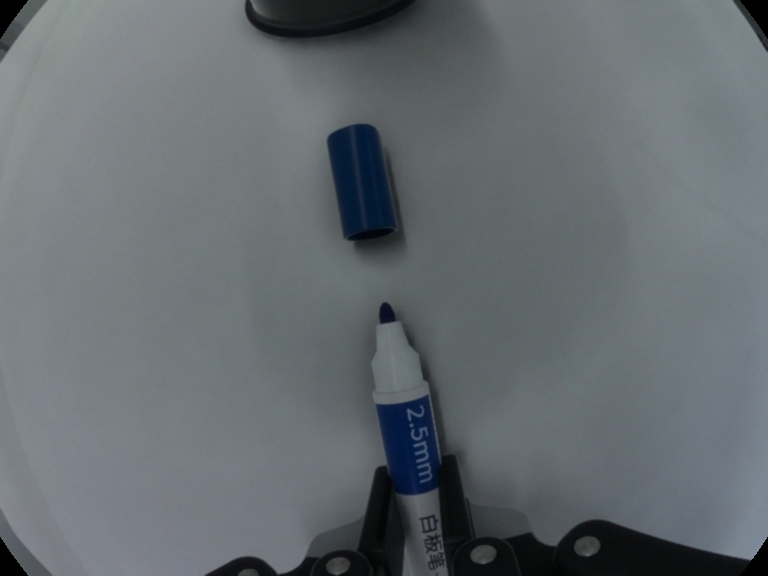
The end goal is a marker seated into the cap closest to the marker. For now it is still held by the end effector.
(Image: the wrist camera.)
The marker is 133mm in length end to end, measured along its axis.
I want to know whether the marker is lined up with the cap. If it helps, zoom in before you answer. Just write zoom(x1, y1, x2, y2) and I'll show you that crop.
zoom(250, 210, 480, 440)
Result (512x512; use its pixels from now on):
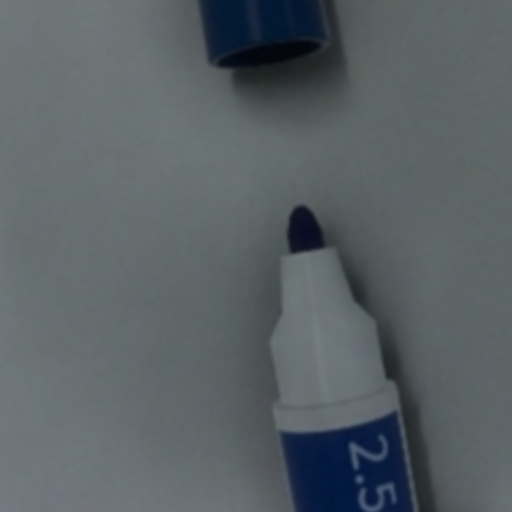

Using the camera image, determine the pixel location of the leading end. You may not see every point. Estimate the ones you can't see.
x=299, y=205

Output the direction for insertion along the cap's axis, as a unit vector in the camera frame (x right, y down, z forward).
[-0.18, -0.98, 0.02]

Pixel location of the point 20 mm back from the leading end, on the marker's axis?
x=328, y=362

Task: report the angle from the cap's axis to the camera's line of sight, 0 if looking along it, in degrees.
79.0

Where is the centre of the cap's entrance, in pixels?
x=269, y=54

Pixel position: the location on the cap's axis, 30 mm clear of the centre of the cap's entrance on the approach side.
x=310, y=282

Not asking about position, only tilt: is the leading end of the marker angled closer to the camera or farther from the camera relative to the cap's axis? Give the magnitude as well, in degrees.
7.4 deg farther

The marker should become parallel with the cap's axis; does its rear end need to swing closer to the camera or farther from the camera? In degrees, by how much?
7.4 deg farther

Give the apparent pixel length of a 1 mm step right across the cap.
7.7

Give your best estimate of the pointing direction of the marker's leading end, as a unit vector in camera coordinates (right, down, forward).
[-0.18, -0.97, 0.15]

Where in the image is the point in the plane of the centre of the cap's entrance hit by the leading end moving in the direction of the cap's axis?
x=271, y=51

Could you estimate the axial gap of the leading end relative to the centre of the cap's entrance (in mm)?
19.8

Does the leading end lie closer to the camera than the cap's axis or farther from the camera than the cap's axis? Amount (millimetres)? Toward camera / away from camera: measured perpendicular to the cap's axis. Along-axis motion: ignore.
1.9 mm closer

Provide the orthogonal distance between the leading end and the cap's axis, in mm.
1.9
